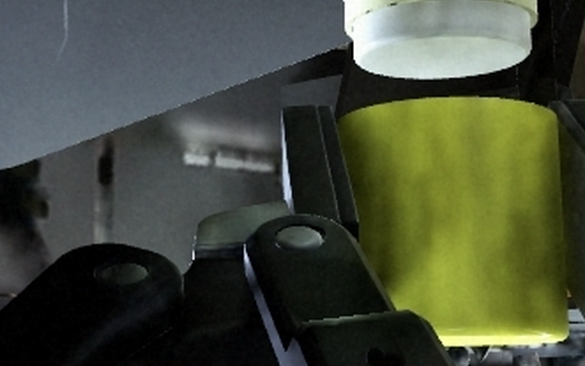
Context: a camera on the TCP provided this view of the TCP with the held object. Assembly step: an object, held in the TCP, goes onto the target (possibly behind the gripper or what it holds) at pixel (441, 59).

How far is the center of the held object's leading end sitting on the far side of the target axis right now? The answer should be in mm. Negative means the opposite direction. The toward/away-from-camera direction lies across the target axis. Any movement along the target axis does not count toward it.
-1.4
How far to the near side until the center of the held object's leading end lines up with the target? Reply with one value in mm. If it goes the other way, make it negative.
-1.4
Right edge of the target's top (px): (532, 55)
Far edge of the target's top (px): (442, 80)
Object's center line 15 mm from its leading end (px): (448, 230)
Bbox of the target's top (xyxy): [355, 35, 532, 80]
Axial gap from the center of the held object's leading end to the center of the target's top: 9.4 mm
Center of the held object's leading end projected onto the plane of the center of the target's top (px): (441, 57)
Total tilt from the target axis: 1°
